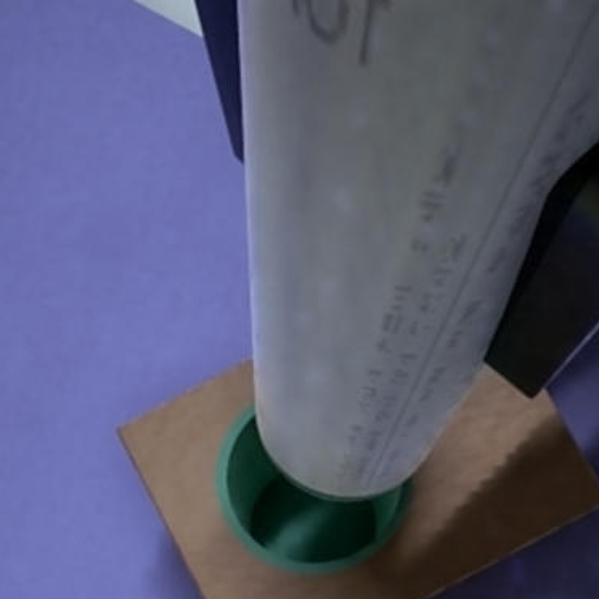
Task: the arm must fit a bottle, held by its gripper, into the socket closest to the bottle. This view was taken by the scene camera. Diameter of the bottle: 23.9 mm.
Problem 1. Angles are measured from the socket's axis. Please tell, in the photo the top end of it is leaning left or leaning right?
right
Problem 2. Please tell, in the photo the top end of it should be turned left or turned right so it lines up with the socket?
left
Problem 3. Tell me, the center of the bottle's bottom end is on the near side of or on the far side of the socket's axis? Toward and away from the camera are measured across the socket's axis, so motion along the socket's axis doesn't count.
far side
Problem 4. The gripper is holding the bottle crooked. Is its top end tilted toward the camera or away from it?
away
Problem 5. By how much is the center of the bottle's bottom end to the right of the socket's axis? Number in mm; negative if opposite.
3.6
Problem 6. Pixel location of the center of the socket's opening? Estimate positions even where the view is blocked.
(313, 476)
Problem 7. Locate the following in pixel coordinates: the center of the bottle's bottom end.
(343, 423)
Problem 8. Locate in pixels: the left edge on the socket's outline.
(226, 469)
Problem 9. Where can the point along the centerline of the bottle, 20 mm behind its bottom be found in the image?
(370, 325)
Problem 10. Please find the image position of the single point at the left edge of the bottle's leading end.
(258, 414)
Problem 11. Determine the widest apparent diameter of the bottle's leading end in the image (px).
170 px
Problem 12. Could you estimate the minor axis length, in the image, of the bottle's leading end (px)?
158 px
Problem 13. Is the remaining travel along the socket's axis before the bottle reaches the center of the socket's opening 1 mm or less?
no
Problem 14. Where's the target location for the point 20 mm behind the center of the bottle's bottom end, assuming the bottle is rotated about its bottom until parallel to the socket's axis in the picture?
(355, 339)
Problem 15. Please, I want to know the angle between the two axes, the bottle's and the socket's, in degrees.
6.1 degrees
